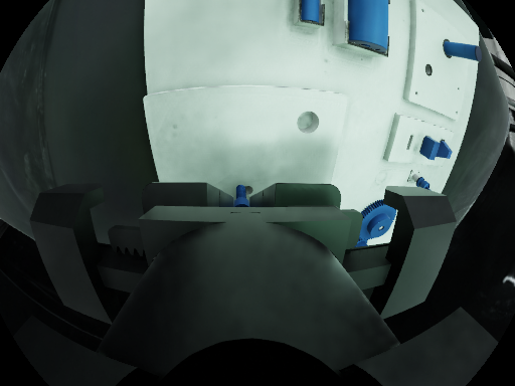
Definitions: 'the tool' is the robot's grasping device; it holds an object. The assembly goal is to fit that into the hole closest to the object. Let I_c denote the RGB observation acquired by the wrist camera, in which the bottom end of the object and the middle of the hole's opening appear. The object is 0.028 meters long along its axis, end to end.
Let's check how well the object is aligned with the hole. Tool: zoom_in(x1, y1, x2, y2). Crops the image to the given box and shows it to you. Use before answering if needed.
zoom_in(190, 130, 300, 240)
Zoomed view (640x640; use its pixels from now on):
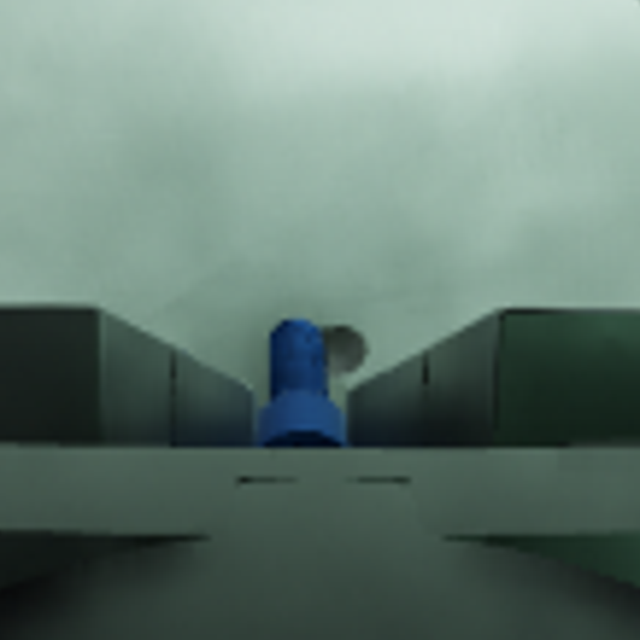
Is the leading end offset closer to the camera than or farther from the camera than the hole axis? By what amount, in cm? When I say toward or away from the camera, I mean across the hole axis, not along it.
0.33 cm closer
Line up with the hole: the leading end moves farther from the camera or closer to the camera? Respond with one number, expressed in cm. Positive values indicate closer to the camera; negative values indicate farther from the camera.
-0.33
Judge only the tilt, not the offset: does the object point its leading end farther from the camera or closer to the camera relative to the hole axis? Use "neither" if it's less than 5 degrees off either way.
neither
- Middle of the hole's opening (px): (336, 351)
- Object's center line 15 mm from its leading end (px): (298, 405)
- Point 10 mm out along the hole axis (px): (339, 392)
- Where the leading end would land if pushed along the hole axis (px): (295, 335)
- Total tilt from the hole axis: 1 degree
